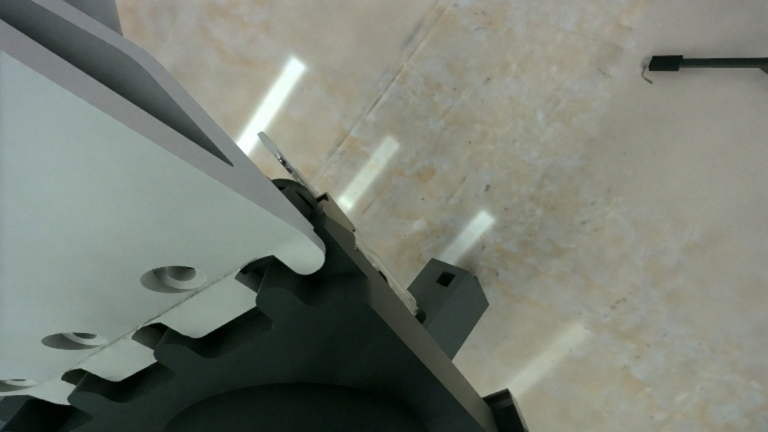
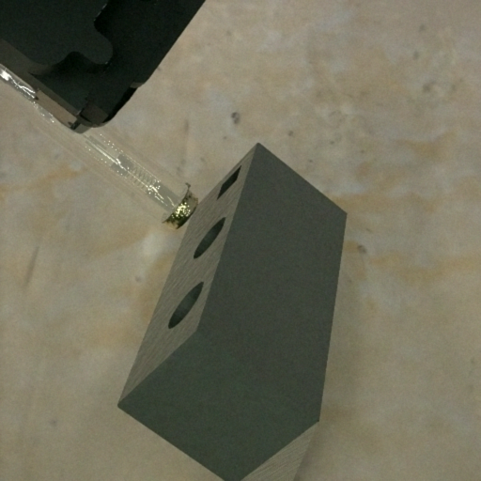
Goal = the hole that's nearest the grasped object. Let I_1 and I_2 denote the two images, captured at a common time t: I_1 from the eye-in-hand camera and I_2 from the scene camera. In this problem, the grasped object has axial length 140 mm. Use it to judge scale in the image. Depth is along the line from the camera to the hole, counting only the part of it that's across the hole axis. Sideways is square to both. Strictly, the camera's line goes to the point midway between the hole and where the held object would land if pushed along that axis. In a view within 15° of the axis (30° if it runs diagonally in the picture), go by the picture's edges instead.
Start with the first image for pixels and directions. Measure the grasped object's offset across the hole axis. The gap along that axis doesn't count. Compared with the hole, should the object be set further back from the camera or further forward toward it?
Further back
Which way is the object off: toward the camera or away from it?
Toward the camera, 2 mm.
